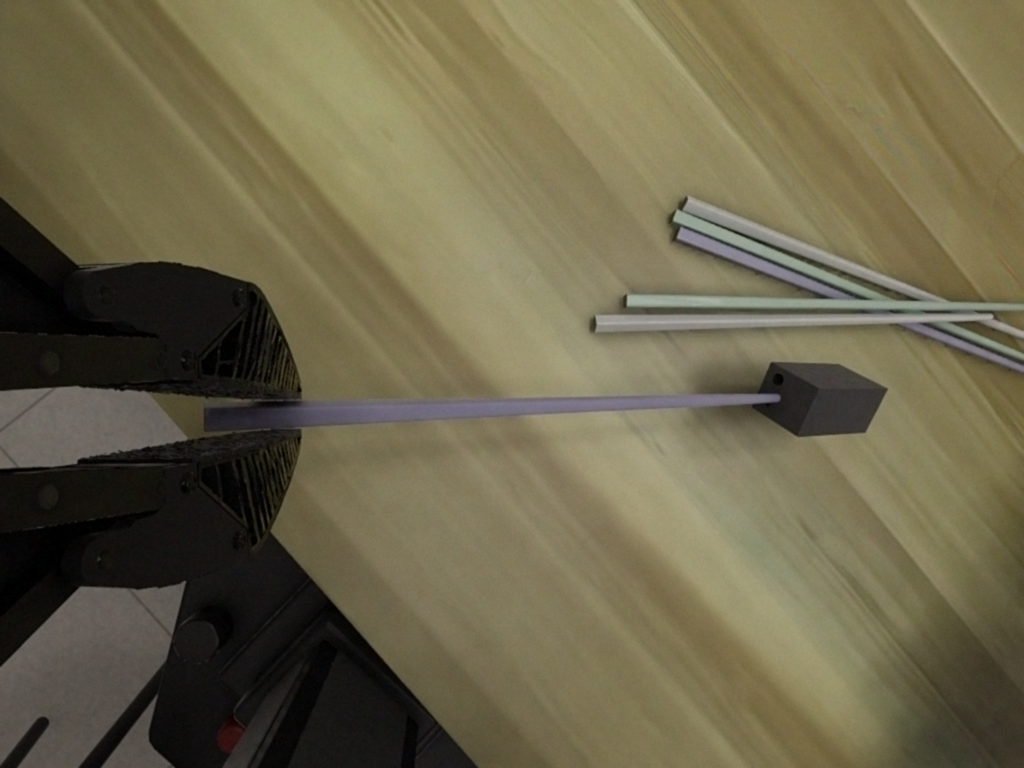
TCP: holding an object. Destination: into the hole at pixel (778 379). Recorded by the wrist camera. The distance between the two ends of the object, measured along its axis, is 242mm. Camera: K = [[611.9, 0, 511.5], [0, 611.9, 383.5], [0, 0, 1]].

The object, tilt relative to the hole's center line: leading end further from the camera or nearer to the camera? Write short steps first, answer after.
If it were straight, the object would be seen about 37° from end-on
It's seen about 41° from end-on
Its tail end leans 41 - 37 = 4° further from the camera, so its leading end points nearer to the camera
Answer: nearer

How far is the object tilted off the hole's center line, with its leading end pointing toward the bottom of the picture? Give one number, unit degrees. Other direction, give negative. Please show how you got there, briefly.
Leading end at [777, 397]
50 mm back along its center line: [696, 400]
If it were straight, that would be at [702, 399]
The difference has a component of 1.7 px toward the bottom of the picture
At about 2.3 px/mm, that's 1.7 / 2.3 = 0.7 mm
Its tail end leans asin(0.7 / 50) = 1° that way, so its leading end points toward the top of the picture
Answer: -1

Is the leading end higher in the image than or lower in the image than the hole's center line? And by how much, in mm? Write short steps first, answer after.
Leading end at [777, 397], hole at [778, 379]
Gap along the axis ≈ 0.2 mm
Pushed straight in, it lands at [778, 397]
Its miss has a component of 18.3 px toward the bottom of the picture
Scale that way ≈ 2.11 px/mm
Offset = 18.3 / 2.11 = 8.7 mm
Answer: lower, 8.7 mm

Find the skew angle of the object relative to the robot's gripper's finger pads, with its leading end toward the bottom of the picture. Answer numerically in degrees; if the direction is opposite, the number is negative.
-1
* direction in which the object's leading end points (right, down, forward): [0.90, -0.01, 0.44]
